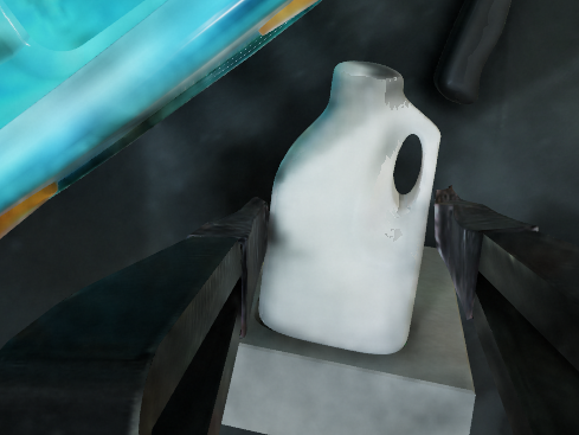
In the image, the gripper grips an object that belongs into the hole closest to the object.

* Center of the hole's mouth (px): x=332, y=309
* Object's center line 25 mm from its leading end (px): x=345, y=231
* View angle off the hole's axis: 59°
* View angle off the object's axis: 54°
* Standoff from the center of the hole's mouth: 1.2 mm
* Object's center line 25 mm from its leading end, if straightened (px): x=345, y=227
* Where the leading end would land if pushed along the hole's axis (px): x=333, y=316
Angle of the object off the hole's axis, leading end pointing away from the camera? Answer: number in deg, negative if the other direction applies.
5
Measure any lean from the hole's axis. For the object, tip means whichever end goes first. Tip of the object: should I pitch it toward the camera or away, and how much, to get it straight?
Toward, 5°
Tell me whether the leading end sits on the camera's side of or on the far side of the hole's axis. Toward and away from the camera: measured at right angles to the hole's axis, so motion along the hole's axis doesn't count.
Camera's side
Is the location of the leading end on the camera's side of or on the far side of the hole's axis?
Camera's side
